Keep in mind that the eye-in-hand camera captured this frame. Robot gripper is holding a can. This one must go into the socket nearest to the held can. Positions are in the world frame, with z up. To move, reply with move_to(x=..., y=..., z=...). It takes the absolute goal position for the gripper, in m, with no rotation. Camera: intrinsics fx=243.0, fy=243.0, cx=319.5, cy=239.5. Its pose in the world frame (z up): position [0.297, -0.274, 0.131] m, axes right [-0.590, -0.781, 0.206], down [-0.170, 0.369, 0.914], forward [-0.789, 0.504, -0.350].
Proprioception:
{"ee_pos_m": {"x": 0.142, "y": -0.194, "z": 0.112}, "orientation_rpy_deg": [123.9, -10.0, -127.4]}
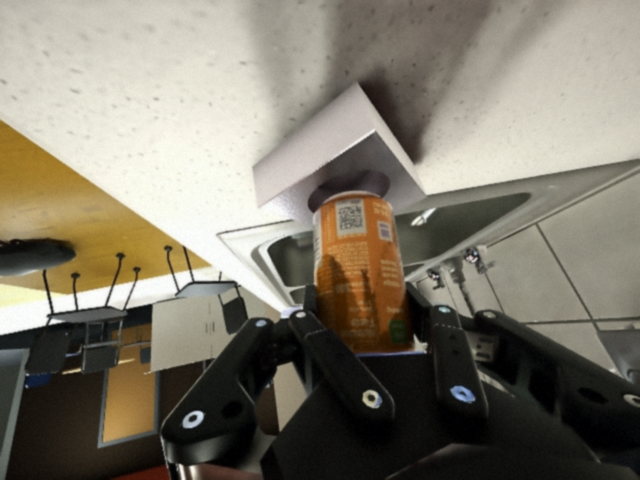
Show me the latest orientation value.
[123.9, -10.0, -127.4]
